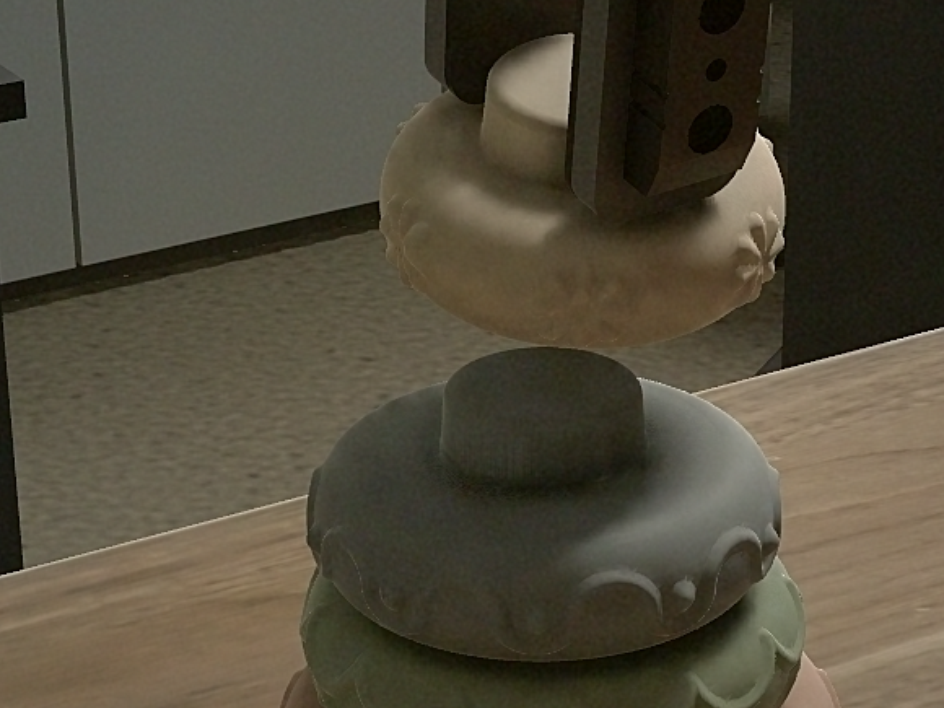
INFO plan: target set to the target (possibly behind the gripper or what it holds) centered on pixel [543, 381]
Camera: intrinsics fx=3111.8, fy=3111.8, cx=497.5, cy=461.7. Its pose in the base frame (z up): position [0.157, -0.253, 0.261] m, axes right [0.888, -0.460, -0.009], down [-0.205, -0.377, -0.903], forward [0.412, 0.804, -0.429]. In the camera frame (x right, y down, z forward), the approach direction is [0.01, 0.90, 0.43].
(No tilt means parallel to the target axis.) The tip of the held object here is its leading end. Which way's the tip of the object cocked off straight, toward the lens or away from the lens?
Away
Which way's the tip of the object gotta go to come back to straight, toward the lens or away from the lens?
Toward
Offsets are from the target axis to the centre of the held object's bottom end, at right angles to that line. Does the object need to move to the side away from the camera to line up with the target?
No
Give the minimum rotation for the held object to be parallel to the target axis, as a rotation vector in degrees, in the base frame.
[-10, 3, 0]
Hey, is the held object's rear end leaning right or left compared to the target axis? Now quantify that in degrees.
Right, 3°
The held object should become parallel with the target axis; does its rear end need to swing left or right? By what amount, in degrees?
Left, 3°
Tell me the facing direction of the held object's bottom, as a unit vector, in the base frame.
[0.05, 0.18, -0.98]
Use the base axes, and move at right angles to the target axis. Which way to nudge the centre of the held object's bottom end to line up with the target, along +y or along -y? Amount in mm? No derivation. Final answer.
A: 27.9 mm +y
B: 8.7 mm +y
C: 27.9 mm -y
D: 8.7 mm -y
D
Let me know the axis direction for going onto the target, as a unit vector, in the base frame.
[0.00, 0.00, -1.00]
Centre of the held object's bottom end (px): (578,257)
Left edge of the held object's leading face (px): (399,251)
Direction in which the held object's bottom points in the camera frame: [-0.03, 0.81, 0.59]
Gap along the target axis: 12.1 mm
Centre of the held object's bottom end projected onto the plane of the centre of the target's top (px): (578,343)
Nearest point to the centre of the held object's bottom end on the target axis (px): (543,294)
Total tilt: 11°
